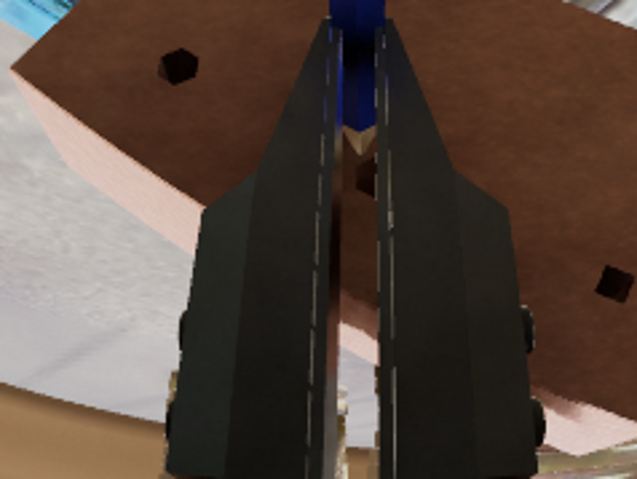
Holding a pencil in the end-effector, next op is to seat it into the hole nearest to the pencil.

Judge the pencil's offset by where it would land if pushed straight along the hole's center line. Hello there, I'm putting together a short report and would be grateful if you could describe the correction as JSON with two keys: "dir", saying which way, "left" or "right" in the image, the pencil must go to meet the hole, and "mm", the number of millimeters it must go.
{"dir": "right", "mm": 3}
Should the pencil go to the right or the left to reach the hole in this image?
The right
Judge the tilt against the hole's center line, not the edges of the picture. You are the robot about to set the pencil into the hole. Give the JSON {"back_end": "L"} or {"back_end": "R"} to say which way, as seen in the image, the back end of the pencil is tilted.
{"back_end": "L"}
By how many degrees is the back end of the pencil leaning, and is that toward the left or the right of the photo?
1.5°, toward the left.
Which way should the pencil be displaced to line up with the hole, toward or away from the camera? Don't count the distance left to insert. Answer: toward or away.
toward
